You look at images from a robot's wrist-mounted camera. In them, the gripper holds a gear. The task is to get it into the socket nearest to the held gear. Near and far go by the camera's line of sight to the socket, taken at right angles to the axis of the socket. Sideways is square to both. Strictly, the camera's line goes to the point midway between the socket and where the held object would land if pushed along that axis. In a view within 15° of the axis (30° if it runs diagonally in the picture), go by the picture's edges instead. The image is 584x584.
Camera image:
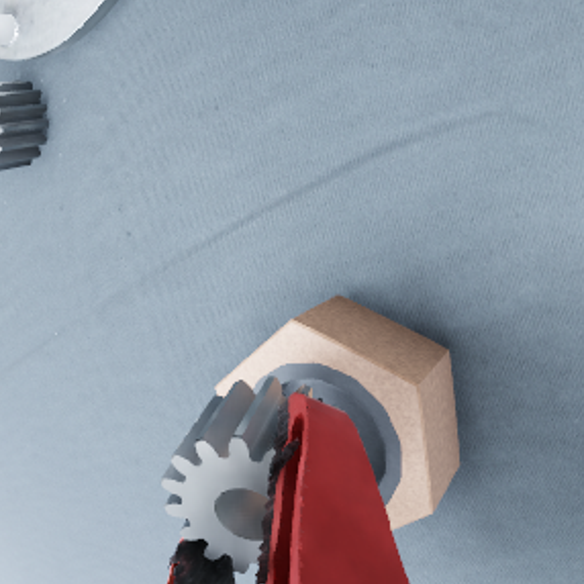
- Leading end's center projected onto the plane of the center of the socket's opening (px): (325, 407)
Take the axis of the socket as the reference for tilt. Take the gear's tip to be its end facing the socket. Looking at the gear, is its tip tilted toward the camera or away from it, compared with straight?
away
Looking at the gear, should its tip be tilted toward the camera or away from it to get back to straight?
toward
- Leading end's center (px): (278, 448)
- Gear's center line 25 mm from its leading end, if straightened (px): (221, 499)
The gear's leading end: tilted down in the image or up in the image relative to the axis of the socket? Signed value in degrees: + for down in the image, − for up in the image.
-15
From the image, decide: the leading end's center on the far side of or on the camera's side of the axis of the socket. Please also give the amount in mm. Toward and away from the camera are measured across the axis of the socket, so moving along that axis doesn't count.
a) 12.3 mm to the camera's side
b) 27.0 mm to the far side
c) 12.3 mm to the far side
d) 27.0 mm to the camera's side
a
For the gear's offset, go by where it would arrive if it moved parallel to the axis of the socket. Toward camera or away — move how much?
12.3 mm away from the camera.
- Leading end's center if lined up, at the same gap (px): (272, 491)
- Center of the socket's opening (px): (318, 446)
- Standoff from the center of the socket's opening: 26.8 mm
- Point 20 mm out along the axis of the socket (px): (285, 478)
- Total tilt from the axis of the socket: 16°
